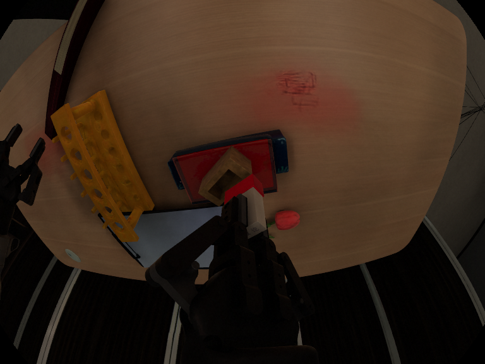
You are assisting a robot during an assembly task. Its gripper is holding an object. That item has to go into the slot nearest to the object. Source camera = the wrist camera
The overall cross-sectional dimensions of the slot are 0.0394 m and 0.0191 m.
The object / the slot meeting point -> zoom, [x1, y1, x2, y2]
[190, 140, 310, 260]
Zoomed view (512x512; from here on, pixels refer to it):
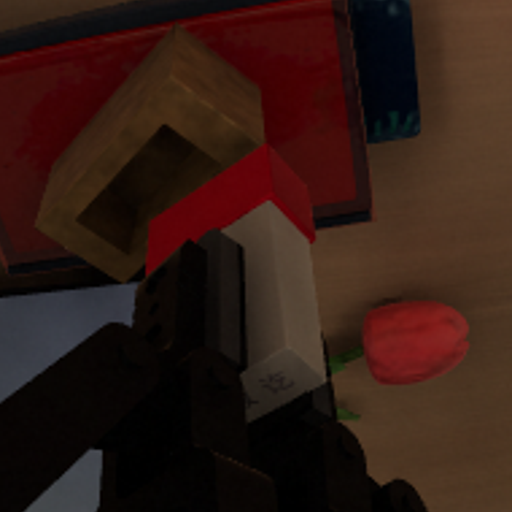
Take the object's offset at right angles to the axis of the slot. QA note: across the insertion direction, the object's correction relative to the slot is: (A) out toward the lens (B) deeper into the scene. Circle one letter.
B
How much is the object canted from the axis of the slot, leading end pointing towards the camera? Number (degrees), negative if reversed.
+1
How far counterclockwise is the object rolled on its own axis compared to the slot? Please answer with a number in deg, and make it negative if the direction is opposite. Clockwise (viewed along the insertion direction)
-11
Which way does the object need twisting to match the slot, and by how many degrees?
Counterclockwise, 11°
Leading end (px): [227, 204]
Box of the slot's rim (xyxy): [74, 122, 222, 256]
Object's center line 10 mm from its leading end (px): [228, 228]
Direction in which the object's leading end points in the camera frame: [-0.02, -0.57, 0.82]
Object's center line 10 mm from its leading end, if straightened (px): [227, 228]
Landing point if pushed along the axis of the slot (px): [226, 182]
